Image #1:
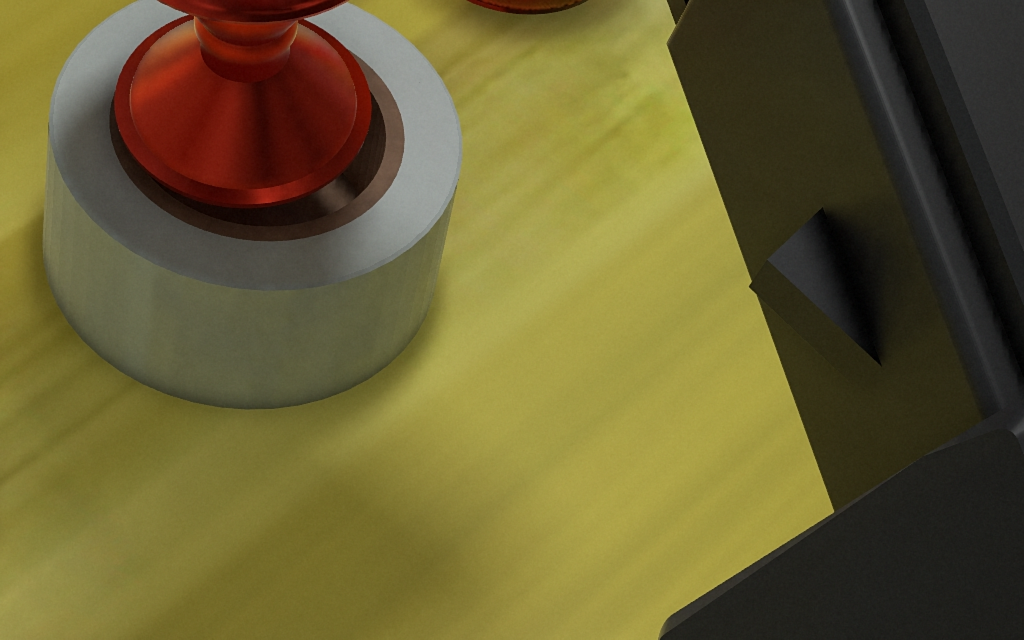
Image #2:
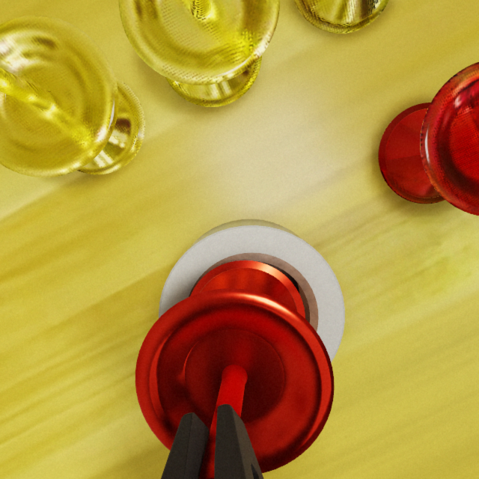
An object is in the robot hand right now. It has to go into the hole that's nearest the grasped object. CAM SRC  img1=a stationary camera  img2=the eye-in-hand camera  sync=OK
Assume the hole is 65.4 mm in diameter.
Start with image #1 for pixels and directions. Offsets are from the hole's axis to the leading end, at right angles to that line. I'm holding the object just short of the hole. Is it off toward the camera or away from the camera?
It's off away from the camera.

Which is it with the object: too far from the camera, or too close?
Too far from the camera, 0.8 mm.

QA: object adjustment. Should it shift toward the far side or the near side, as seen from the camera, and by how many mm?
Near side, 0.8 mm

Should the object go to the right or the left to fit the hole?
It should go to the right.

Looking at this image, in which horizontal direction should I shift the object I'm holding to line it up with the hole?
To the right.

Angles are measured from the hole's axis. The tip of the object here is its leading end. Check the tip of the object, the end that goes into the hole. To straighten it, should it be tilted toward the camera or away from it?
Toward the camera

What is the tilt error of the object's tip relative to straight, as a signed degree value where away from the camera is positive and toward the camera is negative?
+3°

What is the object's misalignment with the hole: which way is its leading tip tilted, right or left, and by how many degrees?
Right, 3 degrees
